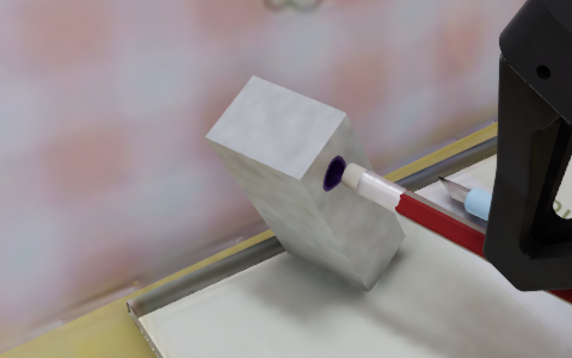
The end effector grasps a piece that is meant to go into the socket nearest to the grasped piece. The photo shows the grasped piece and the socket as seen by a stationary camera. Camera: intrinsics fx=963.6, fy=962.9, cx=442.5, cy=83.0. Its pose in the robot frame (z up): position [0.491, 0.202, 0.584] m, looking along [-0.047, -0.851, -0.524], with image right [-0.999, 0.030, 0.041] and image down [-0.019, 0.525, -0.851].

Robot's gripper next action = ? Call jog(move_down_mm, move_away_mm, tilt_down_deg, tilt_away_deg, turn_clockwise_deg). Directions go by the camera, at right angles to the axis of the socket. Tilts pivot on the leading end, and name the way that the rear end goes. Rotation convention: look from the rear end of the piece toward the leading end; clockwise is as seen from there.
jog(1.6, -1.5, -3, -2, 0)
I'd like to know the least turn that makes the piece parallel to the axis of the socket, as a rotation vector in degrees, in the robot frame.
[2, 3, 0]
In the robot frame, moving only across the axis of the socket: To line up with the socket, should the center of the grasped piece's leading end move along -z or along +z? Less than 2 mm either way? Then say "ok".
ok
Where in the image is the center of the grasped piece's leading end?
[347, 172]
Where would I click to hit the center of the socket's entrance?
[334, 173]
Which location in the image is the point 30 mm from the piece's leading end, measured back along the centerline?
[437, 218]
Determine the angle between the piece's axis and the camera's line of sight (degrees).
63°
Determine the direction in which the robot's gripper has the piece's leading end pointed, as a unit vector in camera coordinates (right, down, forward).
[-0.84, -0.37, 0.40]
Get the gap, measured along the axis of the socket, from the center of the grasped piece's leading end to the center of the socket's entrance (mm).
2.7 mm
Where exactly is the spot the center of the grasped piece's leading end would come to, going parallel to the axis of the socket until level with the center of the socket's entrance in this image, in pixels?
[339, 169]
